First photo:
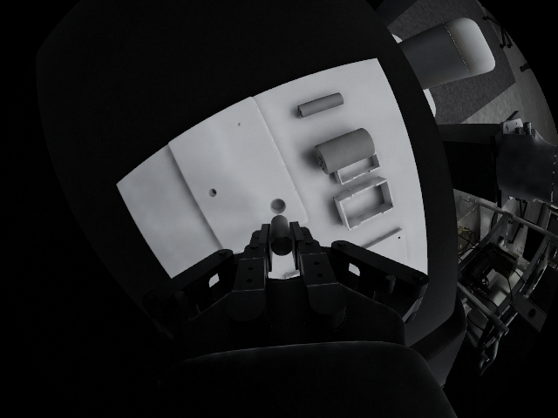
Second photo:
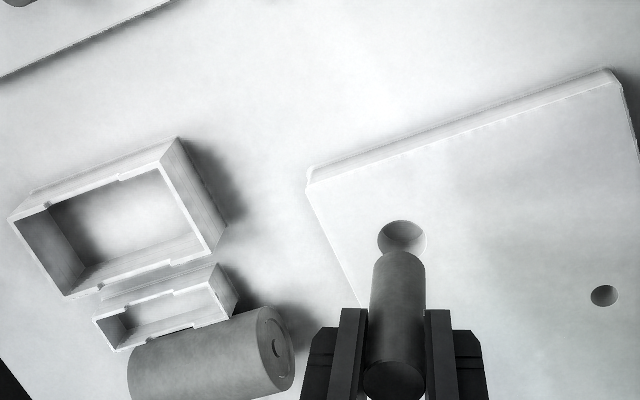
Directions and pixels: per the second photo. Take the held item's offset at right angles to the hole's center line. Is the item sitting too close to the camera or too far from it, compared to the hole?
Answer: Too close
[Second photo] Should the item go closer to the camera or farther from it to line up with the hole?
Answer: Farther
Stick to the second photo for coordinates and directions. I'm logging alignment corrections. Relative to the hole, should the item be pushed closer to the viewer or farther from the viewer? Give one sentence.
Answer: It should be pushed farther from the viewer.
